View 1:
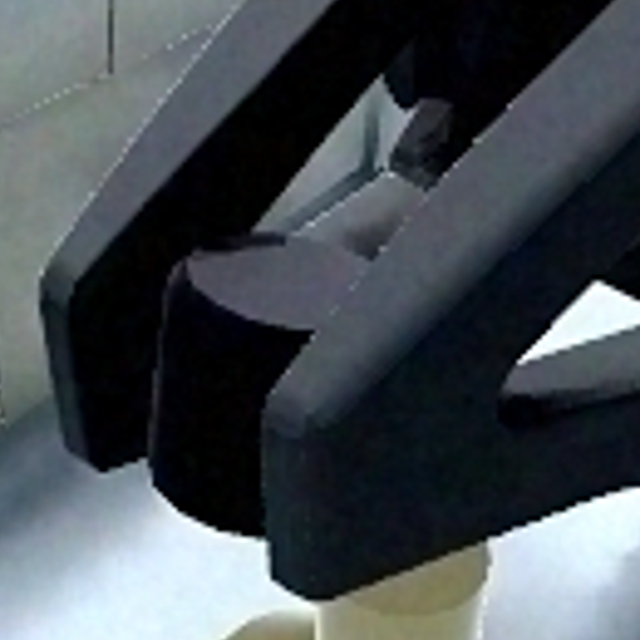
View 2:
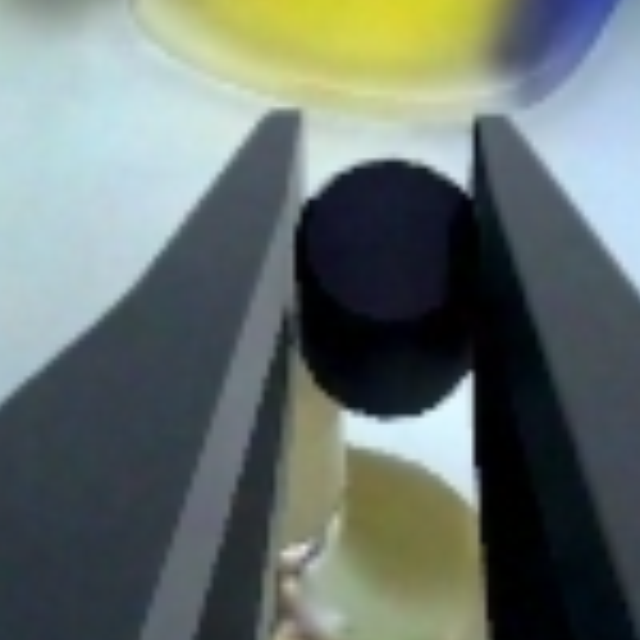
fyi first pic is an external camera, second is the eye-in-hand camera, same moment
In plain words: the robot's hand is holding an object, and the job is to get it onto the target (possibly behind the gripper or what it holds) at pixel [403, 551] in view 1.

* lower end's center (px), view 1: [261, 477]
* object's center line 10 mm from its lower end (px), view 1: [283, 338]
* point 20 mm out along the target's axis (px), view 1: [432, 291]
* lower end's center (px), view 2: [388, 327]
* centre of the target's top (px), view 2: [274, 390]
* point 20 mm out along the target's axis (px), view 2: [268, 215]
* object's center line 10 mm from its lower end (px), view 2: [390, 263]
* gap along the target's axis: 3.4 mm
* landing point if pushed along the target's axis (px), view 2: [387, 355]
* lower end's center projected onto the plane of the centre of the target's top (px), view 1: [261, 515]

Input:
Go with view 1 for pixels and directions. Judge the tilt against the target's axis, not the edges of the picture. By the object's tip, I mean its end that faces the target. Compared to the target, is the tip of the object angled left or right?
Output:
Left.

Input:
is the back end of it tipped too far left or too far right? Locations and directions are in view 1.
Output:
right

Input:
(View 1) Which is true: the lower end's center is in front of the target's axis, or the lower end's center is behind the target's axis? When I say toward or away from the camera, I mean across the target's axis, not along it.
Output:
behind

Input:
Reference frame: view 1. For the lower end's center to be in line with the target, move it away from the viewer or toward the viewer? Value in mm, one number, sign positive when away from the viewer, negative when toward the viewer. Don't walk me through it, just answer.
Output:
-2.6

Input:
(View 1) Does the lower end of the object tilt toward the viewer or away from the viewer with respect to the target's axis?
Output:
toward

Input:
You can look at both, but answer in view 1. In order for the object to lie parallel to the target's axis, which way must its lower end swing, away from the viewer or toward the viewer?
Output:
away
